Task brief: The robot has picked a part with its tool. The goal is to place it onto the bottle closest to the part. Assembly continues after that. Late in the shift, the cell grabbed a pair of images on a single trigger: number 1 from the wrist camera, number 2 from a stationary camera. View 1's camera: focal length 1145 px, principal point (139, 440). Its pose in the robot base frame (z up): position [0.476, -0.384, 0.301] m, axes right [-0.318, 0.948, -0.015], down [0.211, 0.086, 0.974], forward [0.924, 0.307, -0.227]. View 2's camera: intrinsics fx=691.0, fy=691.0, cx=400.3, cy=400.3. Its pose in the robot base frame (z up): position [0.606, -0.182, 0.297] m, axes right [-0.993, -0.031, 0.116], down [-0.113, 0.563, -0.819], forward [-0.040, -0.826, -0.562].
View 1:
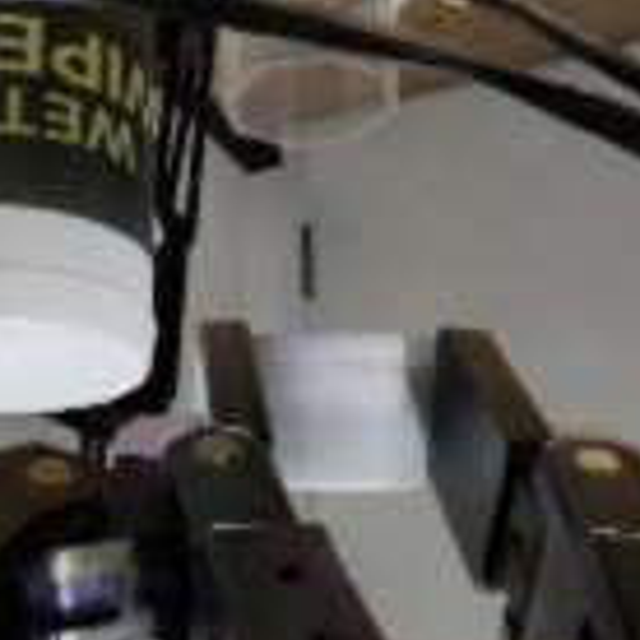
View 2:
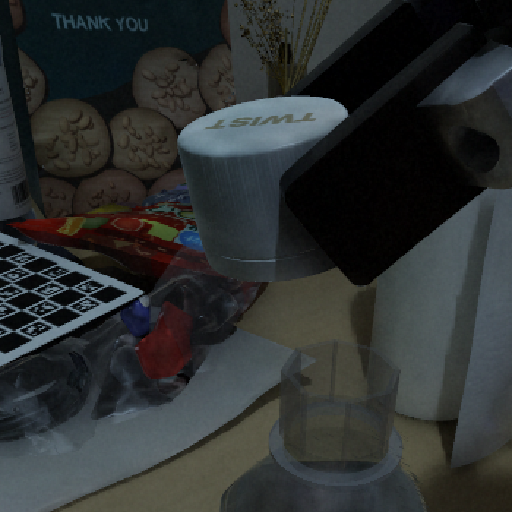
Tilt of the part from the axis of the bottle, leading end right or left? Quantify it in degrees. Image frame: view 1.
2° right
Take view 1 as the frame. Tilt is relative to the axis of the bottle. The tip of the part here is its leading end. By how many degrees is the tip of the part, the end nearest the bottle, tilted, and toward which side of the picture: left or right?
2° to the right
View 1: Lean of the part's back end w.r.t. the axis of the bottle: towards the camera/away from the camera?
away
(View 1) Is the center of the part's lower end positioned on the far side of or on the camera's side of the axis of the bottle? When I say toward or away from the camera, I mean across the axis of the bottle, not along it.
far side
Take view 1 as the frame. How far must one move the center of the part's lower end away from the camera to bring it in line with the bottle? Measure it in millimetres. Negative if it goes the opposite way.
-13.3
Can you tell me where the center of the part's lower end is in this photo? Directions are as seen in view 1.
(327, 341)
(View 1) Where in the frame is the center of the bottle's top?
(310, 104)
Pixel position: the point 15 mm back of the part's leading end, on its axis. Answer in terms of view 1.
(326, 440)
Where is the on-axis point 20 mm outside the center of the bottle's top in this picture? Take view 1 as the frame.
(313, 231)
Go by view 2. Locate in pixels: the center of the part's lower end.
(291, 239)
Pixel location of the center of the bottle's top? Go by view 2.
(341, 369)
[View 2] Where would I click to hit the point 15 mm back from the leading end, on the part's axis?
(272, 160)
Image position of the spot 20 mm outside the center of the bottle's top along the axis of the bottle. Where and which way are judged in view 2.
(348, 288)
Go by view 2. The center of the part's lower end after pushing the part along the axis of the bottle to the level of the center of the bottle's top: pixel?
(287, 382)
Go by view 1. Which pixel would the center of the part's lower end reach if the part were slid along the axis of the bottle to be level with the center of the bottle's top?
(322, 146)
